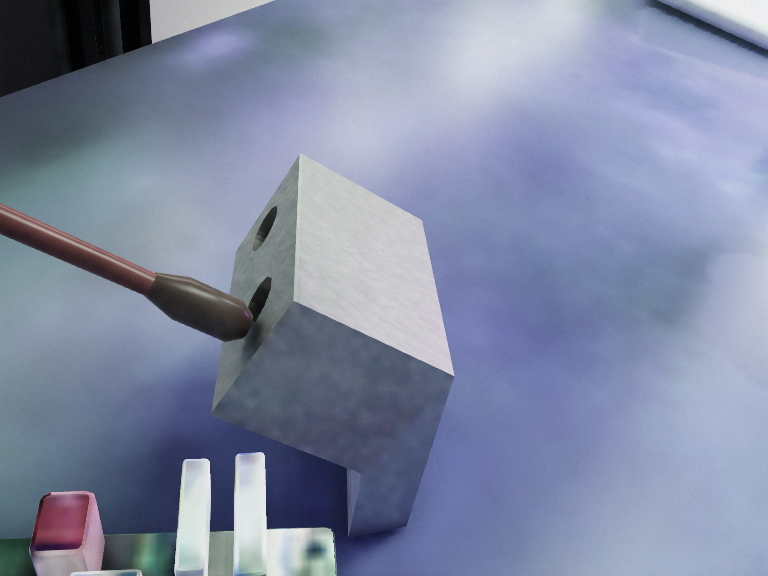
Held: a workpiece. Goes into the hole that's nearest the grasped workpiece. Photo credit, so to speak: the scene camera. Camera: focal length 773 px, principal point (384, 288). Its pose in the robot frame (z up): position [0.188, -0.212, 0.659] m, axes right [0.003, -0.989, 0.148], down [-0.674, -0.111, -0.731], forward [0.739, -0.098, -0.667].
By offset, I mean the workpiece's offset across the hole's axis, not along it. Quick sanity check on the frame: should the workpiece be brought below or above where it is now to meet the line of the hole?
Above
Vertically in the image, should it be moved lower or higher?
Higher
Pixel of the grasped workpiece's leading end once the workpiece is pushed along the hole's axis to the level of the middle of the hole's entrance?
(252, 329)
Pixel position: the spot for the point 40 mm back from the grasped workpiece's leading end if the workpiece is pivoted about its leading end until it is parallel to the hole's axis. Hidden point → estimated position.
(43, 236)
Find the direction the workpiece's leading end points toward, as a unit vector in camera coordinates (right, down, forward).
[0.83, 0.41, 0.38]
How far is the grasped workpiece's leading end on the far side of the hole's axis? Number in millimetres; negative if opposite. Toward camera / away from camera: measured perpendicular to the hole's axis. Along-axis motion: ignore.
-6
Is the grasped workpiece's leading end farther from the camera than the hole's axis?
No
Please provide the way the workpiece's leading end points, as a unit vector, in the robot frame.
[0.01, -0.90, -0.43]
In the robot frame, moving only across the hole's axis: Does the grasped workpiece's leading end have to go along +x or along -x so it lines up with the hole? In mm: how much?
+x, 8 mm
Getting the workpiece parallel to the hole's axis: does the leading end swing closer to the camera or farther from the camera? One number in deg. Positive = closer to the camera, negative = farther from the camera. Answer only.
0
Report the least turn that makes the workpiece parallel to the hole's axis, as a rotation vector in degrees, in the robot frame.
[0, 0, 0]
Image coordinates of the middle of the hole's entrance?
(257, 303)
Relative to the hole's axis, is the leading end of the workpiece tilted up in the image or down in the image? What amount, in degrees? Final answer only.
0°
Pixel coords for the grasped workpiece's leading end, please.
(246, 326)
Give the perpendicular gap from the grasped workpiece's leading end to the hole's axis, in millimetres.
8 mm
